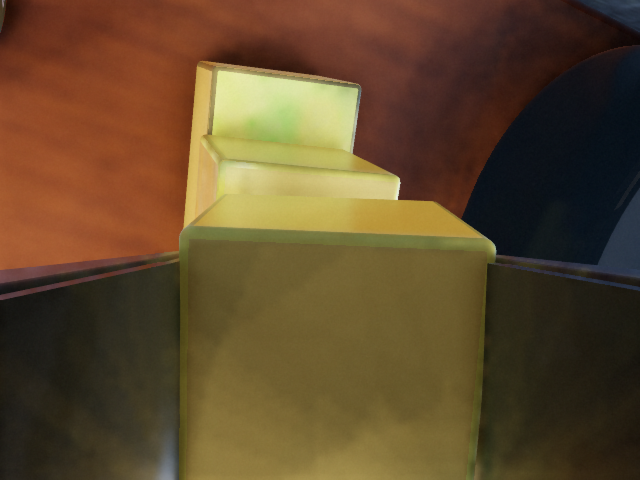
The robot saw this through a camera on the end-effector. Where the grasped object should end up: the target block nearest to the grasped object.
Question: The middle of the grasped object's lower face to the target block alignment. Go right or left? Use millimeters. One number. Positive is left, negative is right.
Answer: -0.3
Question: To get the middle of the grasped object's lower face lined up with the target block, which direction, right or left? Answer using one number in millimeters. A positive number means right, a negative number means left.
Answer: 0.3
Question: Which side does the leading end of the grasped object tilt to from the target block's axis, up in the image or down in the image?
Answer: Down
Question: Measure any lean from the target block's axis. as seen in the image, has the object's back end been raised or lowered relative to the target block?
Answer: it's been raised.
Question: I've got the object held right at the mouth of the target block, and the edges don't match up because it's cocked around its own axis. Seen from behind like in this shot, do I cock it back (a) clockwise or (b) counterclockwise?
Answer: a
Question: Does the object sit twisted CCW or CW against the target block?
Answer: It sits twisted 4° CCW.
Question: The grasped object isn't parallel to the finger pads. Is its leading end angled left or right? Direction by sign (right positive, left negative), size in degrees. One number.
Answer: 0
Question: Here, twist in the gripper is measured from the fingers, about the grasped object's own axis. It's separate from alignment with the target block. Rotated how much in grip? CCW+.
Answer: -2°
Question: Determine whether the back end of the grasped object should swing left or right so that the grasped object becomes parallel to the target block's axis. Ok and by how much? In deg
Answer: 15 deg right
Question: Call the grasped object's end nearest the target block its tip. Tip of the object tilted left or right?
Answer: Right
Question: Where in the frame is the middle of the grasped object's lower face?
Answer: [326, 300]
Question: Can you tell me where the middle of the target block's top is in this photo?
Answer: [303, 265]
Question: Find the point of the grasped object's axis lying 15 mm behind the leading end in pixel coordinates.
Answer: [329, 335]
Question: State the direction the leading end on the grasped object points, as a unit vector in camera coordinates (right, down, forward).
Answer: [-0.01, -0.18, 0.98]
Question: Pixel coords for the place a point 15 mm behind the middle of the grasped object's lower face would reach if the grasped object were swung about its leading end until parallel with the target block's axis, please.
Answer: [362, 345]
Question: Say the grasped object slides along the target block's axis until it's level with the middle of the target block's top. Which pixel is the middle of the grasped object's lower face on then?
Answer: [301, 267]
